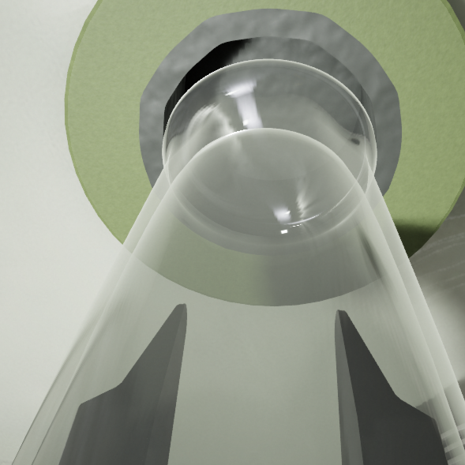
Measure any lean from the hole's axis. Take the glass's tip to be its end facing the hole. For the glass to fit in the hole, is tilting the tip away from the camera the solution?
Yes
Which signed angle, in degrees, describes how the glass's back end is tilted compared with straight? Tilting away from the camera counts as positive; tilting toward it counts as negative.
+12°
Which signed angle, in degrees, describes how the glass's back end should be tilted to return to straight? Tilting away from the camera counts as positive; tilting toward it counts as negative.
-12°
